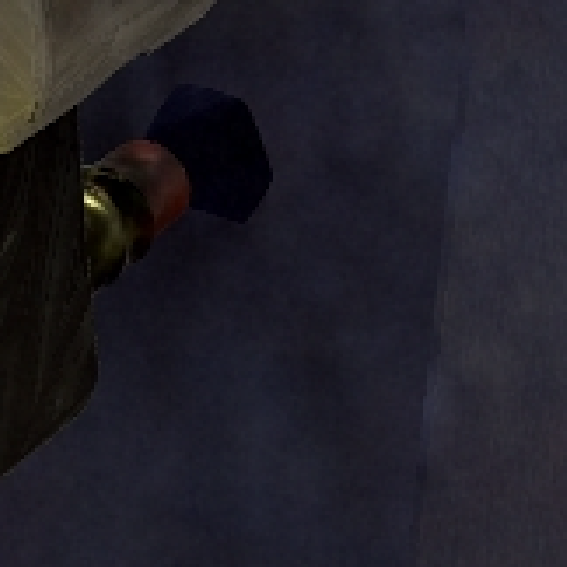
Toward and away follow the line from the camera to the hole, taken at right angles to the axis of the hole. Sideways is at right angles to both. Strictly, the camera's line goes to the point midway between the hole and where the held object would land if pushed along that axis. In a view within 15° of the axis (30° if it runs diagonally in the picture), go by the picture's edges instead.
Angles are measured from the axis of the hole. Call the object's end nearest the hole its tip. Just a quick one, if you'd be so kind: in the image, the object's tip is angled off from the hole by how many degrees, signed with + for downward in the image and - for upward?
-11°
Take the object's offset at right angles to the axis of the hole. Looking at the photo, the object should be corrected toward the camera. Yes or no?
Yes
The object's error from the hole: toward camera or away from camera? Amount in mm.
Away from camera, 1.6 mm.
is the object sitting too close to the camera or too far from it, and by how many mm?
too far from the camera, 1.6 mm
